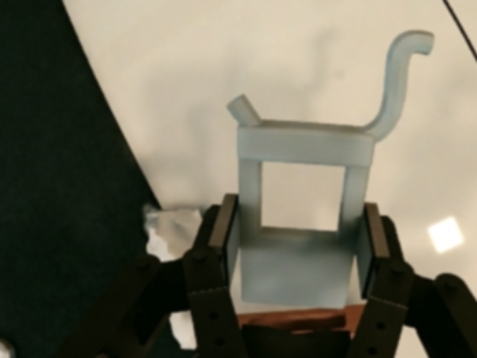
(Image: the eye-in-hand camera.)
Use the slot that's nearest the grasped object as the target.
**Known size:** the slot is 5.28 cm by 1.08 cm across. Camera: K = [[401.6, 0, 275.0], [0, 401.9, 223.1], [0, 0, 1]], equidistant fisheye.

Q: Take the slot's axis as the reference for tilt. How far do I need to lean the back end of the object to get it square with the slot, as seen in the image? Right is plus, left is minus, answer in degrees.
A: -14°
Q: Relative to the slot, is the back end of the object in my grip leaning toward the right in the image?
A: Yes
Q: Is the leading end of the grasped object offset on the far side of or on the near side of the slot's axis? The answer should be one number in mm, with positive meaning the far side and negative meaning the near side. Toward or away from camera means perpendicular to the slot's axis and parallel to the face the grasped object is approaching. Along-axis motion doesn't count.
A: -2.3
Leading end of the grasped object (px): [293, 301]
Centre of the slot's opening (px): [295, 323]
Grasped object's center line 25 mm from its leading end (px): [296, 262]
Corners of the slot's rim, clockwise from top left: [248, 318], [345, 311], [346, 327], [245, 334]
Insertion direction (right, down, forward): [0.21, 0.79, 0.58]
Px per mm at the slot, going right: 1.9
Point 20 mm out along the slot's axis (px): [288, 298]
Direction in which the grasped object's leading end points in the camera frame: [-0.03, 0.82, 0.57]
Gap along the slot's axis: 19.0 mm
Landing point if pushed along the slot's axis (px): [299, 325]
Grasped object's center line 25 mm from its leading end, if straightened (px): [283, 264]
